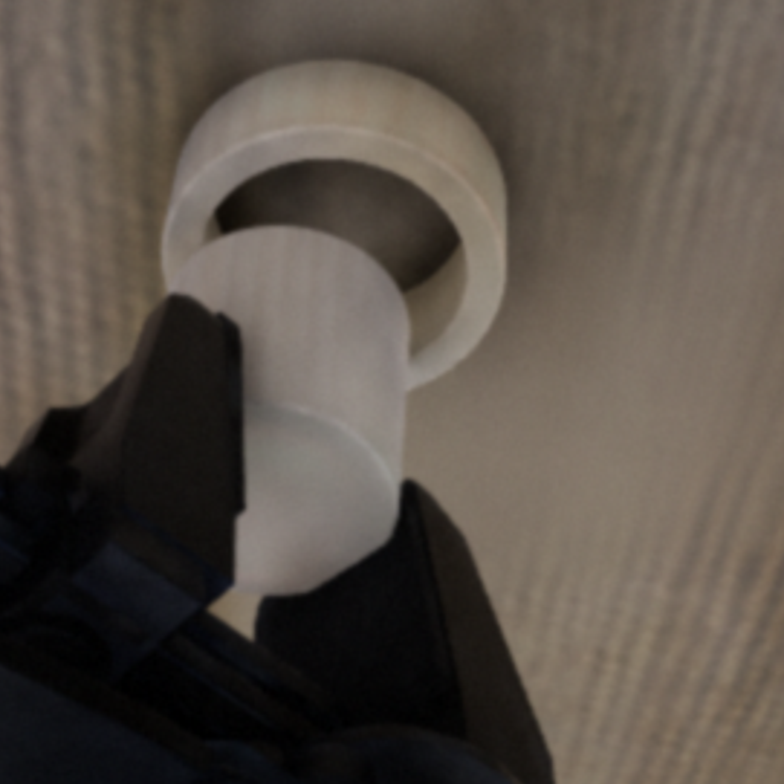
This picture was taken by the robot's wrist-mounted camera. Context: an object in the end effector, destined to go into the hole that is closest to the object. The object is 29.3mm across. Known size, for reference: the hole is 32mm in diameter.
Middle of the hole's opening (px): [332, 273]
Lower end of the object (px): [286, 325]
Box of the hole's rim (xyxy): [197, 160, 467, 376]
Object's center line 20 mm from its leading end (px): [271, 437]
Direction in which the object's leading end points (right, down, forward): [0.05, -0.68, 0.73]
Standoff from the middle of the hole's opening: 8 mm
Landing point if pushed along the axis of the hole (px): [292, 281]
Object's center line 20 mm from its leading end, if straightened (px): [271, 439]
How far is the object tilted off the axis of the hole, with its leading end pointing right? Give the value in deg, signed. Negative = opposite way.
0
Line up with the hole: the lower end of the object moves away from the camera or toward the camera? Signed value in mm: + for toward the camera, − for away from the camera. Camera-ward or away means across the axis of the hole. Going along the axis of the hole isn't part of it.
2
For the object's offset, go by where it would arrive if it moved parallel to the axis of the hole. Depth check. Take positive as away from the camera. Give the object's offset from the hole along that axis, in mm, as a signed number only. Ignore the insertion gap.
+2
